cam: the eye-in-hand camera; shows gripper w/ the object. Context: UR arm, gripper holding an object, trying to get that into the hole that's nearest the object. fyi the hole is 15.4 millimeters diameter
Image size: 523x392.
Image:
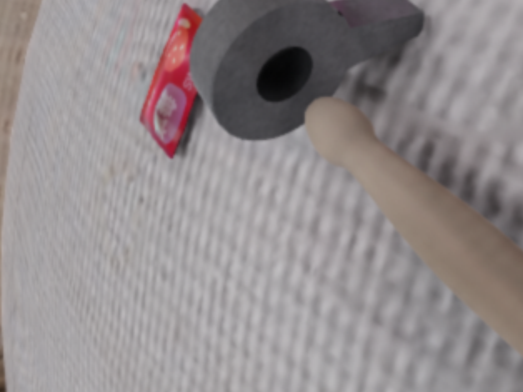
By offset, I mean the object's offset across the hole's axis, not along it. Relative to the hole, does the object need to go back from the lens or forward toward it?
Forward toward the lens, 4 mm.
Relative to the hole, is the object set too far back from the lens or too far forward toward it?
Too far back from the lens, 4 mm.
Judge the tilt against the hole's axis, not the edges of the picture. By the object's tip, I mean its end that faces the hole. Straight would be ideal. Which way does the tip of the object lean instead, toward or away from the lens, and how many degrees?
Toward the lens, 5°
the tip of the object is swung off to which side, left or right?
left
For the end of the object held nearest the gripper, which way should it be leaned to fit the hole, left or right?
left
